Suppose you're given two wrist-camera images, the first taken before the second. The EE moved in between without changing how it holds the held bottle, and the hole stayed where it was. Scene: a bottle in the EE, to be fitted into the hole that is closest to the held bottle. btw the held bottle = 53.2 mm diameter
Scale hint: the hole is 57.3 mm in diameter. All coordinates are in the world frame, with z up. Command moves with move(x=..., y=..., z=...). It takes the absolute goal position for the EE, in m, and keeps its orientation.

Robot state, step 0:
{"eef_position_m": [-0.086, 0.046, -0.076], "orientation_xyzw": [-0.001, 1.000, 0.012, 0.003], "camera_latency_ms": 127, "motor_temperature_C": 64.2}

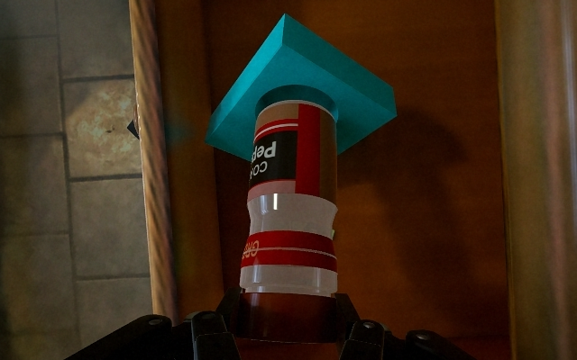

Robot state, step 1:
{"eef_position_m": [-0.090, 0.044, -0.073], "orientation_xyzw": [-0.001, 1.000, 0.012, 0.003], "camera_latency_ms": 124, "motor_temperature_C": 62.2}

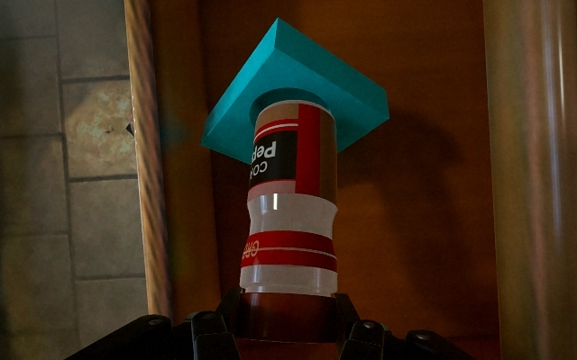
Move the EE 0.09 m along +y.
move(x=-0.090, y=0.134, z=-0.073)
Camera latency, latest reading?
124 ms
